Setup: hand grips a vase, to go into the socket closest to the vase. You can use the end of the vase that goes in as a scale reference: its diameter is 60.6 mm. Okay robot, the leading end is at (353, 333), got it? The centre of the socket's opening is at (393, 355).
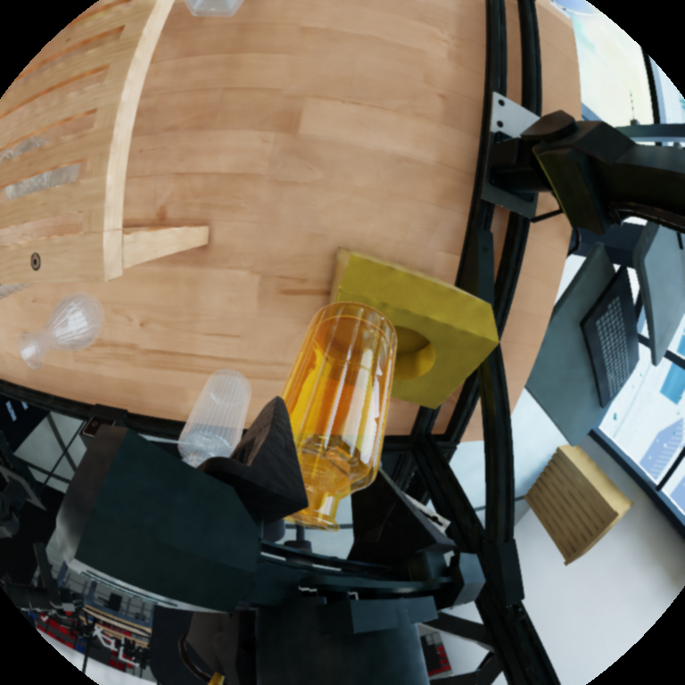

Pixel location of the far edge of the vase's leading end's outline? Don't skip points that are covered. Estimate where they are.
(350, 359)
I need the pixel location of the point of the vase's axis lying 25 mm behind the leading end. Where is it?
(346, 361)
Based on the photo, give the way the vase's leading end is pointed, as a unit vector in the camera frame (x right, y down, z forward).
[0.22, -0.73, 0.65]
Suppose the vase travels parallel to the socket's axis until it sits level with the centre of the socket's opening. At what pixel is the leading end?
(354, 332)
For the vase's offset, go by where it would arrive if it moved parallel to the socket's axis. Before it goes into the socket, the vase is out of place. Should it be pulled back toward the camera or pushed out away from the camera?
Pushed out
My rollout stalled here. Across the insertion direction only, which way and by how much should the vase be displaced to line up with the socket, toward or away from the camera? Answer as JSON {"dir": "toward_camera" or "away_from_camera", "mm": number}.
{"dir": "away_from_camera", "mm": 16}
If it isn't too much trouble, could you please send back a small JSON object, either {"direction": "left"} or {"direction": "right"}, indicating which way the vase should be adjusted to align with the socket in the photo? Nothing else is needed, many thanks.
{"direction": "right"}
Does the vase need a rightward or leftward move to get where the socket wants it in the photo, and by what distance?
Rightward, 30 mm
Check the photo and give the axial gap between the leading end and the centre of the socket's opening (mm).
1
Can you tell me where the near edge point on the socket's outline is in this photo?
(401, 326)
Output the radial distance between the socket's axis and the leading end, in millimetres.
34
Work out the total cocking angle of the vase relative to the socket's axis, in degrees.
0.5
